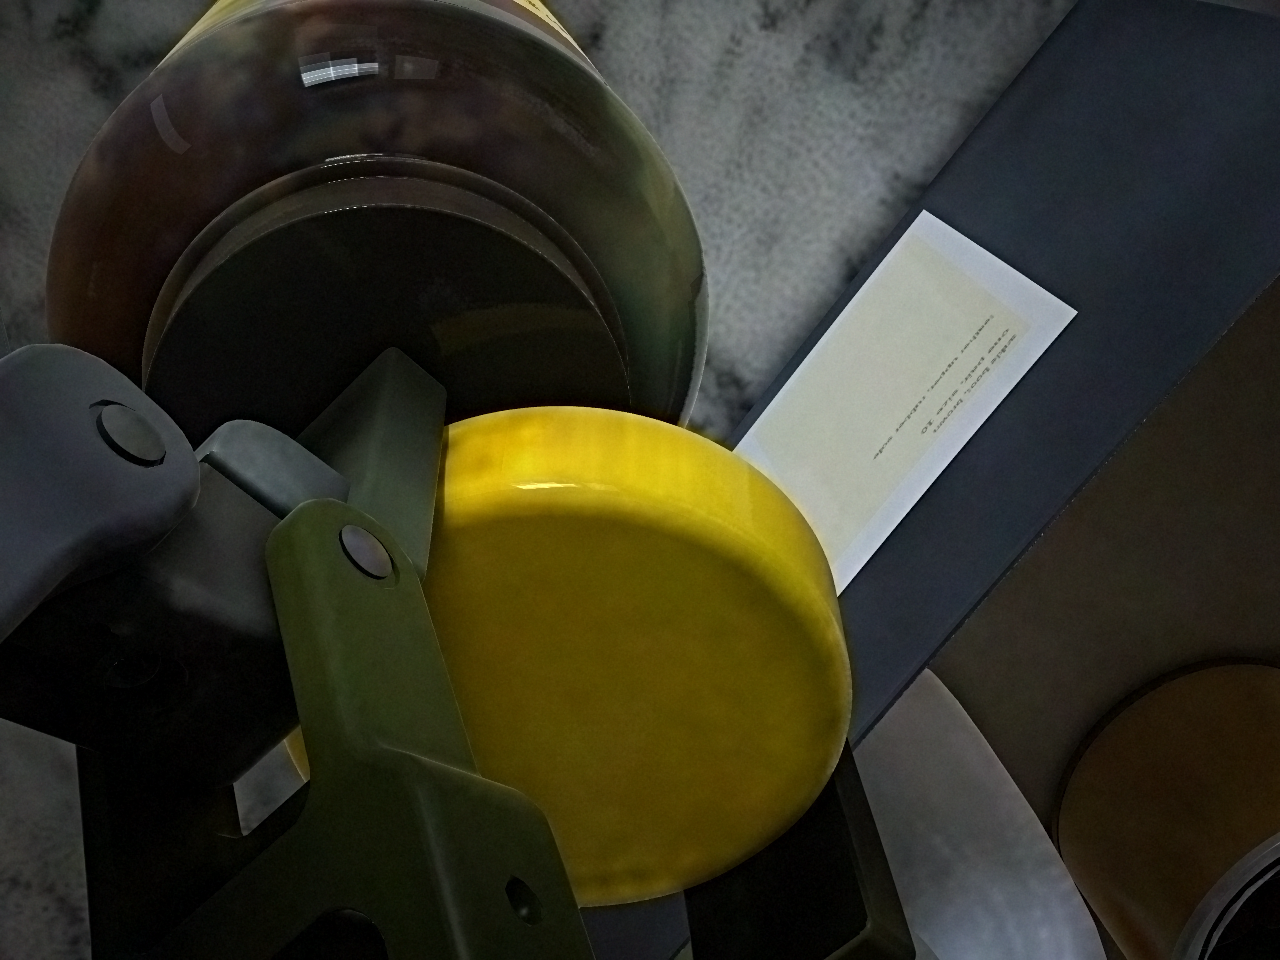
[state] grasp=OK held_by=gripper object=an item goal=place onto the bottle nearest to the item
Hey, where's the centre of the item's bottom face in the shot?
(569, 630)
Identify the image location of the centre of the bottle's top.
(394, 437)
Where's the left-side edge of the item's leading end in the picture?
(303, 644)
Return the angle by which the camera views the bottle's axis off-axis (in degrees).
22°
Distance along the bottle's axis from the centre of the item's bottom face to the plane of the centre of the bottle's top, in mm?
7.4 mm
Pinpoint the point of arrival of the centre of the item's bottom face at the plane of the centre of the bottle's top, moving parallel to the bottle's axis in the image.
(561, 596)
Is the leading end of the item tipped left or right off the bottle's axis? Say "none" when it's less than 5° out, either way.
Right
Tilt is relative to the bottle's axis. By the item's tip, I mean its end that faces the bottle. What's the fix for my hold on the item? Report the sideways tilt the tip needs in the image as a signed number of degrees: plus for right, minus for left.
-10°
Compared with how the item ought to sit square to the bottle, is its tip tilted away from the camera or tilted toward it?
Toward it
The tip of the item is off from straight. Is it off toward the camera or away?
toward
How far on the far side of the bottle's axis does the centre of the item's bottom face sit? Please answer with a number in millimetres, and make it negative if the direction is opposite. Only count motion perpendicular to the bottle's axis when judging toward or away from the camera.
21.8
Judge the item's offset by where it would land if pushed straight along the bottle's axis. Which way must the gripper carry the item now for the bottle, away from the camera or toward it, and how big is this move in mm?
Toward the camera, 21.8 mm.
